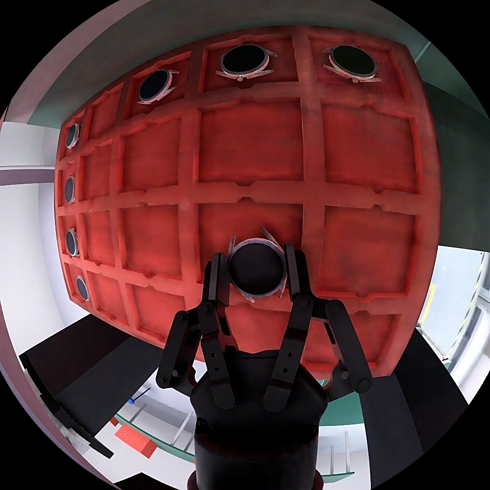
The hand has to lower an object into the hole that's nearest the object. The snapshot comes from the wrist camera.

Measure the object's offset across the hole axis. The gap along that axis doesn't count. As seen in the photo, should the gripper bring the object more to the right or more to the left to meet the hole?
It should bring it more to the left.
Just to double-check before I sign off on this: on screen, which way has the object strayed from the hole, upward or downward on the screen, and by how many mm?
Downward, 13.7 mm
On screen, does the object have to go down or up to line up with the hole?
Up
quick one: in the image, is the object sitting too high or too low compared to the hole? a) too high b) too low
b
